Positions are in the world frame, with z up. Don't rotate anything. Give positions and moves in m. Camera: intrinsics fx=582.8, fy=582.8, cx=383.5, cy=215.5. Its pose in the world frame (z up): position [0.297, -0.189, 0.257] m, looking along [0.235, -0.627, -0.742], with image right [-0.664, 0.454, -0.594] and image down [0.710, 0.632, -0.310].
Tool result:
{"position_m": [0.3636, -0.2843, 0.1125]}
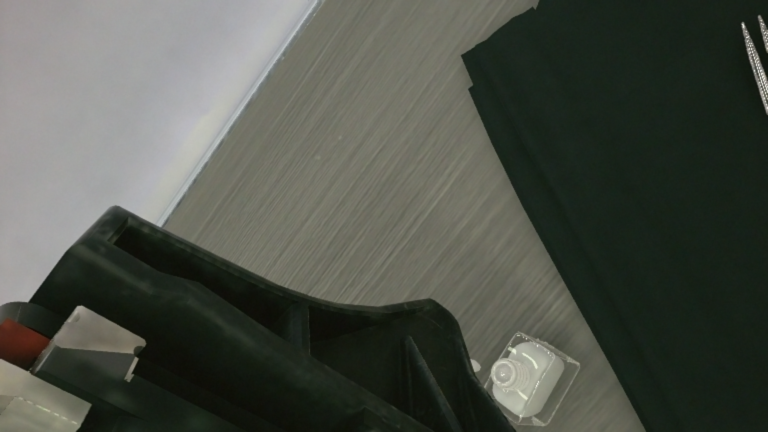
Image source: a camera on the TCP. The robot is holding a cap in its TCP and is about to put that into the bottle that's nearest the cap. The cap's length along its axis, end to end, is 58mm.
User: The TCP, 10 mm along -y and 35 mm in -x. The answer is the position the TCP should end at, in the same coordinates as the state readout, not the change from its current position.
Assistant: [0.3286, -0.2943, 0.1125]
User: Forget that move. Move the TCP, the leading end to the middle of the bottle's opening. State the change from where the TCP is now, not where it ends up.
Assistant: [0.0011, -0.0018, -0.0237]
